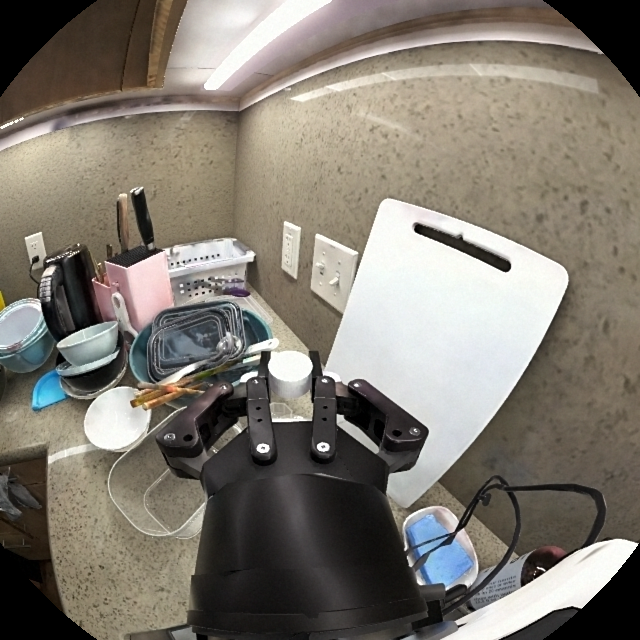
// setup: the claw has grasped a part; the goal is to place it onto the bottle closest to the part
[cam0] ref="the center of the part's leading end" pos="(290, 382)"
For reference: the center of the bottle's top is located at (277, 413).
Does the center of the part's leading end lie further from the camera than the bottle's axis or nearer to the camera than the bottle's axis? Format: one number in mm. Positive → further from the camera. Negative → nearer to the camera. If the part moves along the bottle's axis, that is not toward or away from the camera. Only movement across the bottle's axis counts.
2
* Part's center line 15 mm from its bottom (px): (290, 367)
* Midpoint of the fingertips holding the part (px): (290, 362)
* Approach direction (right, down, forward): [-0.10, 0.84, 0.53]
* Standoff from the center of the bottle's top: 35 mm
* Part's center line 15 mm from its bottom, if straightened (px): (291, 366)
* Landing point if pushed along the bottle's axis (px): (289, 411)
